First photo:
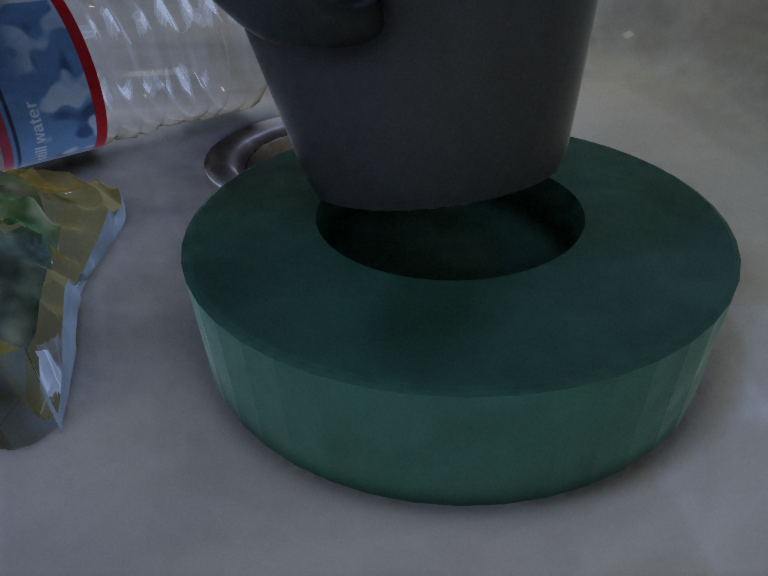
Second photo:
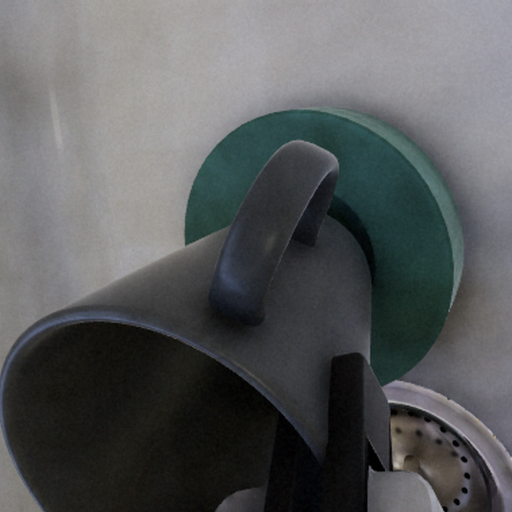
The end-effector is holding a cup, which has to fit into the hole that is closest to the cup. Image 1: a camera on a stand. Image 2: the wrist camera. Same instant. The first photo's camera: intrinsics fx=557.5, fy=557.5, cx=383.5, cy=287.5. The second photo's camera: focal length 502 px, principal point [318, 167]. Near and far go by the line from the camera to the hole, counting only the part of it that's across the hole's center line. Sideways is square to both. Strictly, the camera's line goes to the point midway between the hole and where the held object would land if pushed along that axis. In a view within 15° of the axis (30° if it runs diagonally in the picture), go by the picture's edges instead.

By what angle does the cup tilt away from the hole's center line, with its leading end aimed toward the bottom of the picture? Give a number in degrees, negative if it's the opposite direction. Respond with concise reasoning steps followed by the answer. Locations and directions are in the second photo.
Leading end at [301, 269]
50 mm back along its center line: [248, 348]
If it were straight, that would be at [233, 323]
The difference has a component of 29.6 px toward the bottom of the picture
At about 3.22 px/mm, that's 29.6 / 3.22 = 9.2 mm
Its tail end leans asin(9.2 / 50) = 11° that way, so its leading end points toward the top of the picture
So: -11
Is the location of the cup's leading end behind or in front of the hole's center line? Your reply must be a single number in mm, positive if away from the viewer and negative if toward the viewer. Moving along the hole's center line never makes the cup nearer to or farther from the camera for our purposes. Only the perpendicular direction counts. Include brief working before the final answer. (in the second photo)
The second photo: leading end at [301, 269], hole at [303, 257]
The first photo: leading end at [434, 174], hole at [447, 206]
Let g be the gap along the axis, d the offset away from the second photo's camera, and s the offset downward in the second photo
s ≈ 3.6 mm
In the second photo it looks 3.2 mm out along the axis: 0.53 g + 0.85 d - 0.01 s = 3.2
In the first photo it looks 7.5 mm out along the axis: 0.89 g + 0.33 d + 0.3 s = 7.5
Solving: g = 7.5 mm, d = -0.9 mm
So: -0.9
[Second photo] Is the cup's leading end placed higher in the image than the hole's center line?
No
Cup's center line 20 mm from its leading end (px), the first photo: [426, 85]
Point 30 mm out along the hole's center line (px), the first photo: [451, 77]
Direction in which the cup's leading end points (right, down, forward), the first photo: [0.13, 0.89, 0.43]
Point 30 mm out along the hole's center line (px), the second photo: [268, 283]
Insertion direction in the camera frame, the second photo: [0.40, -0.15, 0.90]
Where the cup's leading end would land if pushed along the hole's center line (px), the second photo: [309, 263]
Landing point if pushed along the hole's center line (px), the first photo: [434, 203]
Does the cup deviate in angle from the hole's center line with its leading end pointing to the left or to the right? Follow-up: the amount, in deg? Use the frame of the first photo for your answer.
Right, 6 degrees
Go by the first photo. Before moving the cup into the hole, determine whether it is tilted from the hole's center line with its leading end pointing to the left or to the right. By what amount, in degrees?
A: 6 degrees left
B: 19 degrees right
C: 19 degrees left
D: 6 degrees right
D
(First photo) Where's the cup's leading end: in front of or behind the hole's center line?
Behind
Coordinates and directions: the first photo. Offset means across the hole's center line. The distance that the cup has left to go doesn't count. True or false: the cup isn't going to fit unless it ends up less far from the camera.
True
